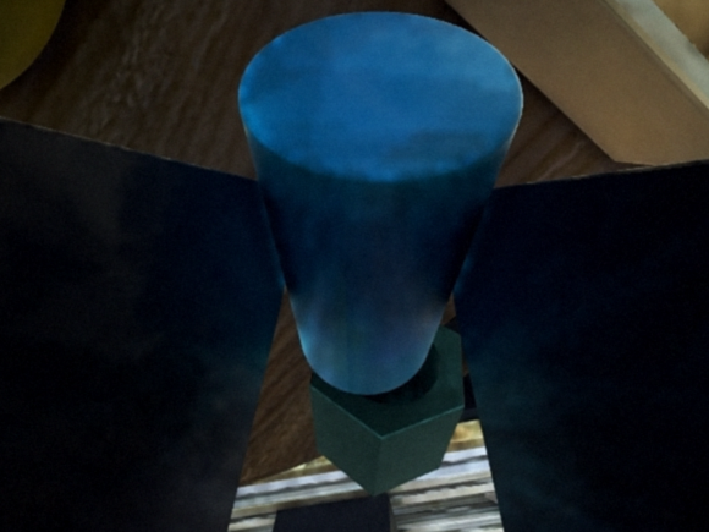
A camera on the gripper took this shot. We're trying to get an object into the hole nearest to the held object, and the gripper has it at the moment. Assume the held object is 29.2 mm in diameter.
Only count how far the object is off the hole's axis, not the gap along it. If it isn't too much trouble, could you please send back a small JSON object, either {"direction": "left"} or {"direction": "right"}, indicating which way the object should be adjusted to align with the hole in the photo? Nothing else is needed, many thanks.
{"direction": "right"}
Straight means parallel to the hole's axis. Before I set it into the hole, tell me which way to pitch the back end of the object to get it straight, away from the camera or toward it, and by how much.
Away from the camera by 12.8°
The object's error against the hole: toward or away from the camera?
Toward
